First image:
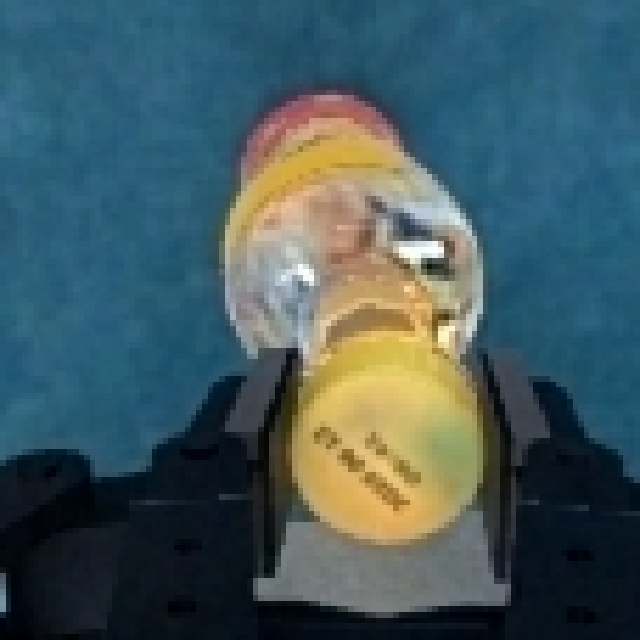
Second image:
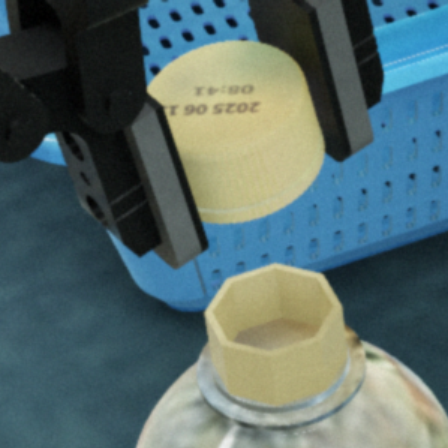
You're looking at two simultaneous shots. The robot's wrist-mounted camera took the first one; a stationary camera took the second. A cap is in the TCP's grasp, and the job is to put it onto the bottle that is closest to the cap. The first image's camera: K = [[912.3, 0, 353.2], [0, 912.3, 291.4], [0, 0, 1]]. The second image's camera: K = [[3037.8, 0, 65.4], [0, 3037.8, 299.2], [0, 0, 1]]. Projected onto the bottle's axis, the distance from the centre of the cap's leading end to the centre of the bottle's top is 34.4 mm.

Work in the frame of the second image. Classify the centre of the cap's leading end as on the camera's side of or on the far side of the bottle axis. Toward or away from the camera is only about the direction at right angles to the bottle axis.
far side
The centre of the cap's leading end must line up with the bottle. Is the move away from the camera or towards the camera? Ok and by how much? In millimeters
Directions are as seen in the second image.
2.0 mm towards
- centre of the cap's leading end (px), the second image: (240, 162)
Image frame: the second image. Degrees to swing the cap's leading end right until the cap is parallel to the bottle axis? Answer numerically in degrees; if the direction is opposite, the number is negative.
-6
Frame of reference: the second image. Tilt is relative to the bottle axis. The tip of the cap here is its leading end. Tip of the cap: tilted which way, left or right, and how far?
6° to the right
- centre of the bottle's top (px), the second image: (272, 309)
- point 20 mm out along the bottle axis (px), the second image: (261, 228)
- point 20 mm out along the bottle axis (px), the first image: (383, 394)
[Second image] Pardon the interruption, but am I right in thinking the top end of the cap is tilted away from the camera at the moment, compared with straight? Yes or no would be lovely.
No
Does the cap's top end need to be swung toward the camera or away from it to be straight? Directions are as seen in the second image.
The top end needs to be swung away from the camera.
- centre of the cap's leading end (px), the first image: (387, 413)
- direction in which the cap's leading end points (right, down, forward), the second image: [0.25, 0.67, 0.70]
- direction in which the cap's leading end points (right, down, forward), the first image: [0.05, -0.30, 0.95]
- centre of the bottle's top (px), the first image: (373, 354)
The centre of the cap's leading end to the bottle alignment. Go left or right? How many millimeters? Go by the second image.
2.1 mm right
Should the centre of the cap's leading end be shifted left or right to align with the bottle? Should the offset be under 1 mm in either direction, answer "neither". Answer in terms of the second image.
right
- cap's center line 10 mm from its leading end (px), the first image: (386, 440)
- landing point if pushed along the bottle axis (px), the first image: (369, 342)
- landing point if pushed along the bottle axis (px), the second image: (260, 303)
